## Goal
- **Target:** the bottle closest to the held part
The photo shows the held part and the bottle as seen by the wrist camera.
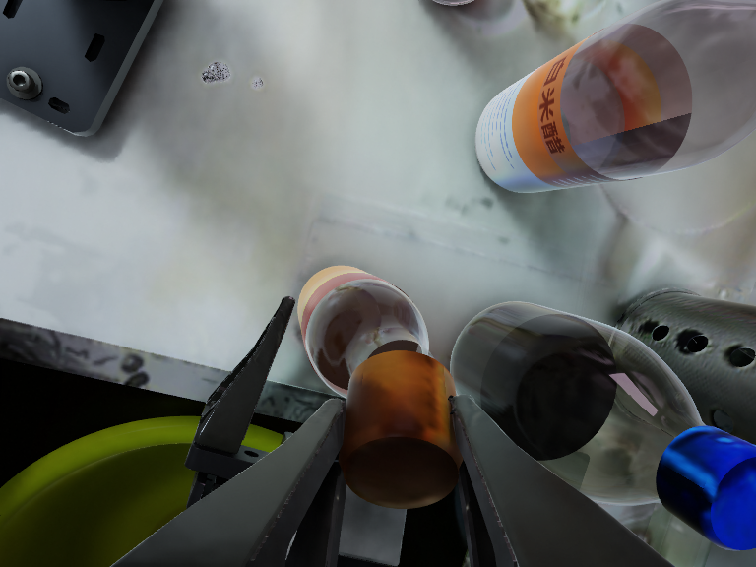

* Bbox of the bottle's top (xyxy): [360, 339, 438, 418]

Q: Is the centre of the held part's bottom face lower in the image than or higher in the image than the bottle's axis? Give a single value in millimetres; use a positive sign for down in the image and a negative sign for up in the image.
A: 0.5

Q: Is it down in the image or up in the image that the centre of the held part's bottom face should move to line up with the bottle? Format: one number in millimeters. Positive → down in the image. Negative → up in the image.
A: -0.5

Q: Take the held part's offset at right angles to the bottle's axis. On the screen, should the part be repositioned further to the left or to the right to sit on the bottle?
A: It should be repositioned further to the right.

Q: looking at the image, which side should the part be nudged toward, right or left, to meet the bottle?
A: right
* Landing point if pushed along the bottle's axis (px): [393, 381]
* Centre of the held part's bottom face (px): [401, 391]
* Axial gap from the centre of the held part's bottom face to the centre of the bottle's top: 9.9 mm

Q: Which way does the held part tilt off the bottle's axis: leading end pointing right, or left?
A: Right
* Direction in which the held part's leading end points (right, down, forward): [0.05, -0.54, 0.84]

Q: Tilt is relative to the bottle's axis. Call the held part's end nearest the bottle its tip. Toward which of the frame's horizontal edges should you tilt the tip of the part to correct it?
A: Toward the bottom edge

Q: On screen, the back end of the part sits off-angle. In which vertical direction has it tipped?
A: Down
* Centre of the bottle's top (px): [400, 379]
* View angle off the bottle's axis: 23°
